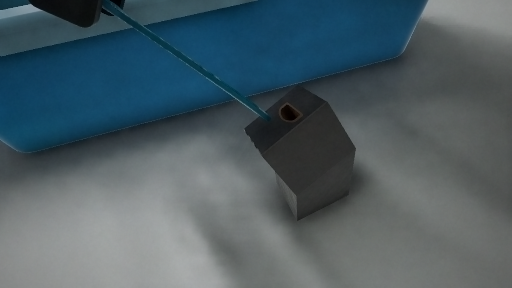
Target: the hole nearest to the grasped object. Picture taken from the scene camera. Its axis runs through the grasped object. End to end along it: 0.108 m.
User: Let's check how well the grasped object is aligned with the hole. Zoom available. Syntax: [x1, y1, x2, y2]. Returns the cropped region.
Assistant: [170, 30, 320, 180]
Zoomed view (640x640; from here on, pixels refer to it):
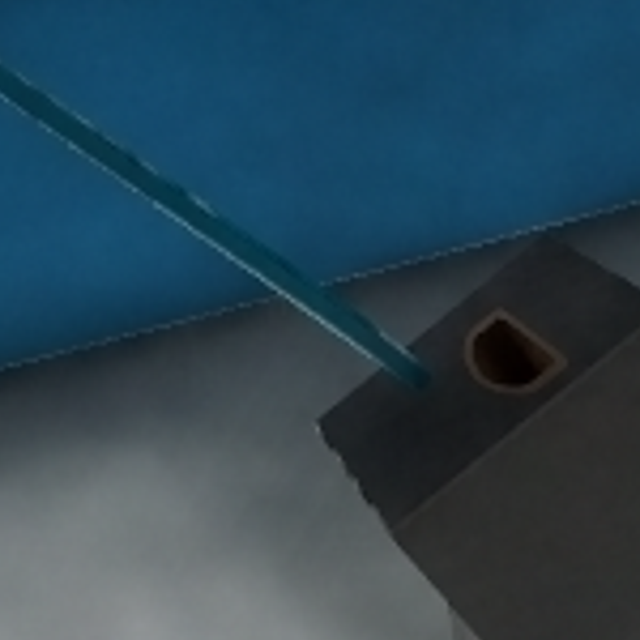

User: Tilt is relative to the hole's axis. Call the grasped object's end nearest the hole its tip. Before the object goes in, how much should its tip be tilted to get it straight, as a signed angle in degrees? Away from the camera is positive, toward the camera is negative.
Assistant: +8°

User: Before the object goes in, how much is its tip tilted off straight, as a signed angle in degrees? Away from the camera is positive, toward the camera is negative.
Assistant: -8°

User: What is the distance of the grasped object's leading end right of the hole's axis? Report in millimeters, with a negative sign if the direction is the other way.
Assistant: -8.5

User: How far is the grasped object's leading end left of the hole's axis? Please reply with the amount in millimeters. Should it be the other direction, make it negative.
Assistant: 8.5

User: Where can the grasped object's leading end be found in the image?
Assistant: (425,380)

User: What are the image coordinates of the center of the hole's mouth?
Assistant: (504,356)

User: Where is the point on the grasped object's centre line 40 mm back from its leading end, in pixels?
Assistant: (107,174)

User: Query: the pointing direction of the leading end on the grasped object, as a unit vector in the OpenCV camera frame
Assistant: [0.81, 0.49, 0.33]

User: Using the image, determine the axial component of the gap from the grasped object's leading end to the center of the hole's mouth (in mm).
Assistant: 2.6 mm

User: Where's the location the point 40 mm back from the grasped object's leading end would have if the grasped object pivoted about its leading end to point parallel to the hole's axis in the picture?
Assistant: (197,84)

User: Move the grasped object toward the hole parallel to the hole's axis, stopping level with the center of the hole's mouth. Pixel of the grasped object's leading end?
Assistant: (438,397)
